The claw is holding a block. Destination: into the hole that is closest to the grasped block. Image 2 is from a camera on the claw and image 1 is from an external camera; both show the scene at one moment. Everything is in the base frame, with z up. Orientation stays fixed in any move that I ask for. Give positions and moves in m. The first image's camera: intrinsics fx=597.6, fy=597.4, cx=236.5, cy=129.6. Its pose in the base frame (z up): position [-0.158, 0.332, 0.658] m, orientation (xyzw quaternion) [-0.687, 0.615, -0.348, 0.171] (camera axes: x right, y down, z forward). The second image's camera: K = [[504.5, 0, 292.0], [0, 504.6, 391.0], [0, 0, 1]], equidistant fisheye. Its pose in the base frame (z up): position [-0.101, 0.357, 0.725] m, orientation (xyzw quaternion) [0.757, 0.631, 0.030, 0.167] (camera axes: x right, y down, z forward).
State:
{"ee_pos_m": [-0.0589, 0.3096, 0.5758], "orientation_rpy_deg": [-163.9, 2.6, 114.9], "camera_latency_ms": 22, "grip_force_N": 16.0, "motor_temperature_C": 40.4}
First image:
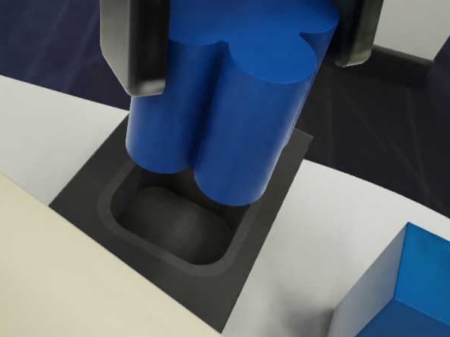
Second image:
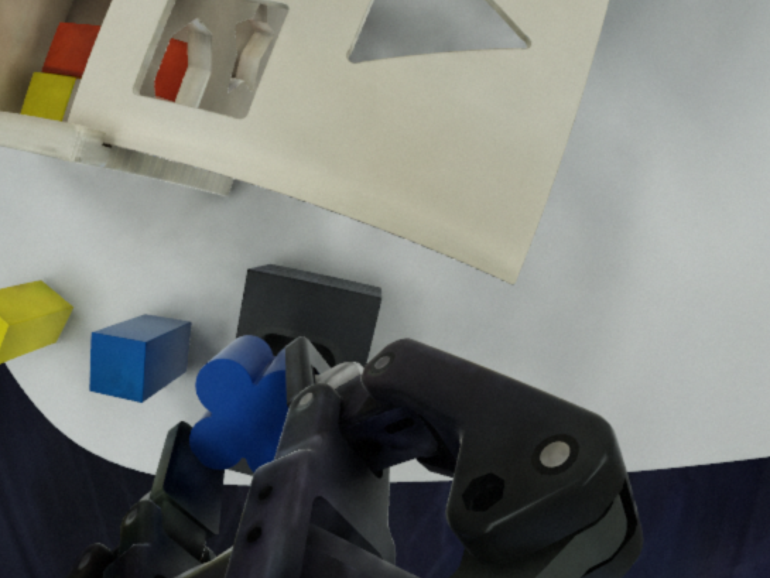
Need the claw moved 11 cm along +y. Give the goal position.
[-0.0589, 0.4196, 0.5758]
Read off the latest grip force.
16.0 N
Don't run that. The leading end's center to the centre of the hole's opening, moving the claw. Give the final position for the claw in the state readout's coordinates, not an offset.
[-0.0517, 0.3092, 0.5391]
